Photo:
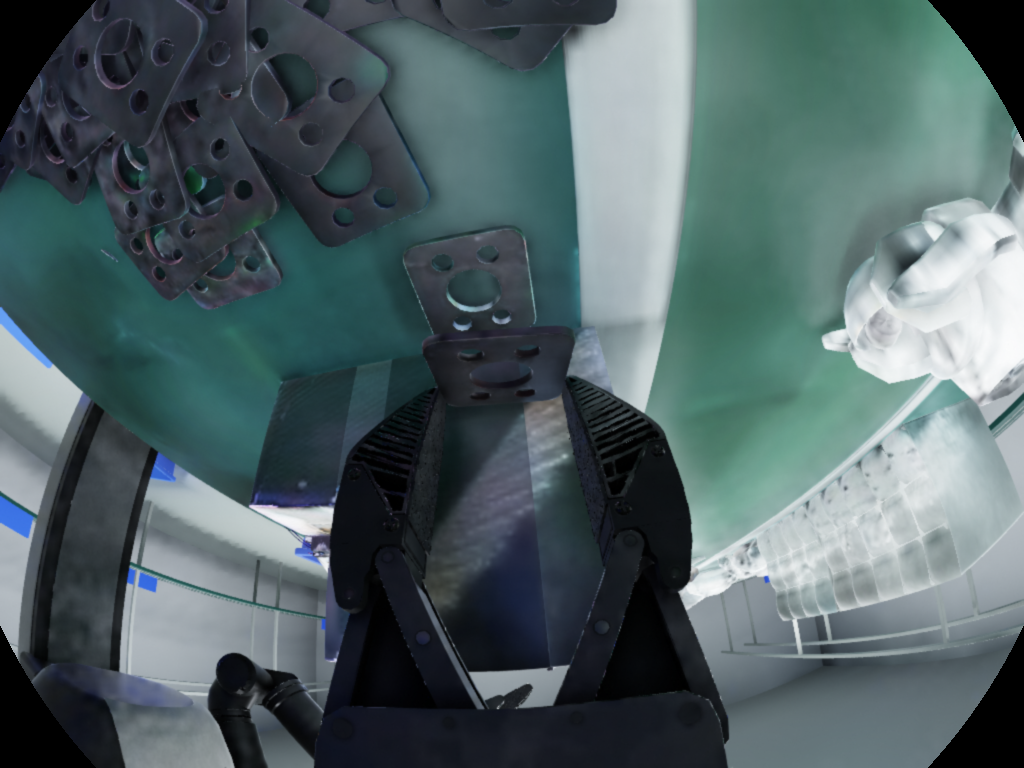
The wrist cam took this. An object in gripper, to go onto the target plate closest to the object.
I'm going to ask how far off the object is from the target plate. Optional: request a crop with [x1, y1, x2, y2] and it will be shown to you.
[300, 120, 620, 440]
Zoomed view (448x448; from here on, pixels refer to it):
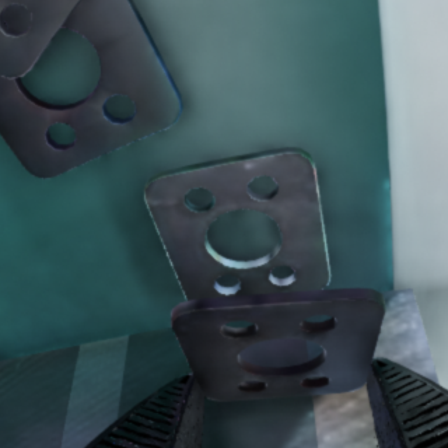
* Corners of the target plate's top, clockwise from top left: (135, 181), (313, 147), (333, 291), (191, 314)
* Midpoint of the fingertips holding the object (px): (283, 367)
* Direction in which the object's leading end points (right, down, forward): [-0.07, -0.91, 0.40]
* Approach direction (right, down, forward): [-0.07, -0.80, 0.59]

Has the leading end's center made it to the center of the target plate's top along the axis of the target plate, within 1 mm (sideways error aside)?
No
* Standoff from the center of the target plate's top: 41 mm
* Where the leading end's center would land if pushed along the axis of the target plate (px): (274, 250)

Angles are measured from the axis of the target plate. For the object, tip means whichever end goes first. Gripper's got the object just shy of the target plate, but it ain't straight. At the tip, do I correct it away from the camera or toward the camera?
Away

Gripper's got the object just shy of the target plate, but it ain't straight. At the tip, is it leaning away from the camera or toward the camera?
Toward

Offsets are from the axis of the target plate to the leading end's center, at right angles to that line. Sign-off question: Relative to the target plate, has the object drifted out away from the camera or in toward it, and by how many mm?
Out away from the camera, 5 mm

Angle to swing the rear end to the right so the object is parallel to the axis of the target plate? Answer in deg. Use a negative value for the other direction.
0

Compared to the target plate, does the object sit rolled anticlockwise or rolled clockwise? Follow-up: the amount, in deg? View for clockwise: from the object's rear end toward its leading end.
Clockwise, 7°
